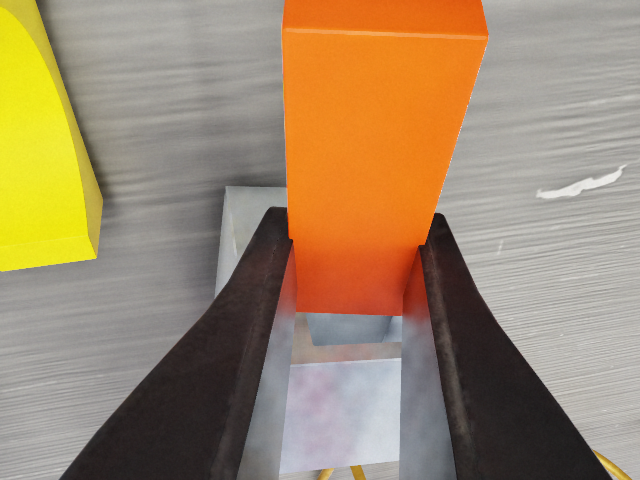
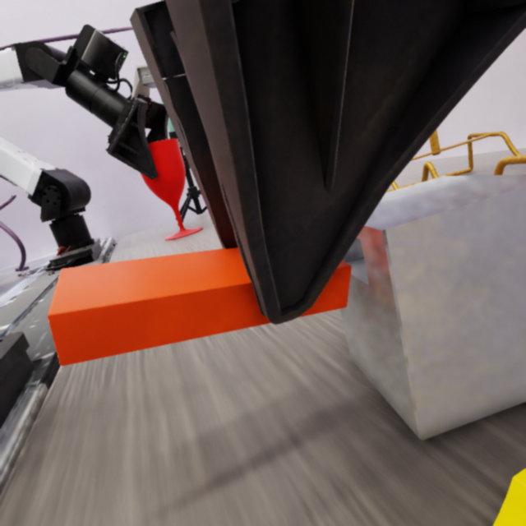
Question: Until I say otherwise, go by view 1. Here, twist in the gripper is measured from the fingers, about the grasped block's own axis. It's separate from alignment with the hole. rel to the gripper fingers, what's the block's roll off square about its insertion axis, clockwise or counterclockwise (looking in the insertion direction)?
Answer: counterclockwise
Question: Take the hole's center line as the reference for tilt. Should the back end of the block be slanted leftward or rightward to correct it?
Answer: It should be slanted rightward.
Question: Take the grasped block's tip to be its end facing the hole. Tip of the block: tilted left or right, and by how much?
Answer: Right by 5°
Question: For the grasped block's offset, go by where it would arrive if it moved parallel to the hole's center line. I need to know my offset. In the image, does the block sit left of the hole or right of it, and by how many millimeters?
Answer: Left of it, 5.4 mm
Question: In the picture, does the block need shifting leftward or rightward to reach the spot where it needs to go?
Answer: It needs shifting rightward.
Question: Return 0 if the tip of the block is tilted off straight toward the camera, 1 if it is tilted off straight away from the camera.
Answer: 1
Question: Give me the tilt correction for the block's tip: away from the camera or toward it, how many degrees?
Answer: Toward the camera, 16°
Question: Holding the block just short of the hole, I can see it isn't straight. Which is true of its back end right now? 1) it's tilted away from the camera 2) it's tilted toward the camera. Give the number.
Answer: 2
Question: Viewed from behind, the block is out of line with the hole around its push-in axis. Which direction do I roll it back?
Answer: Counterclockwise
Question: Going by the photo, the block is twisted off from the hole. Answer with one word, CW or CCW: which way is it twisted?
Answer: CW
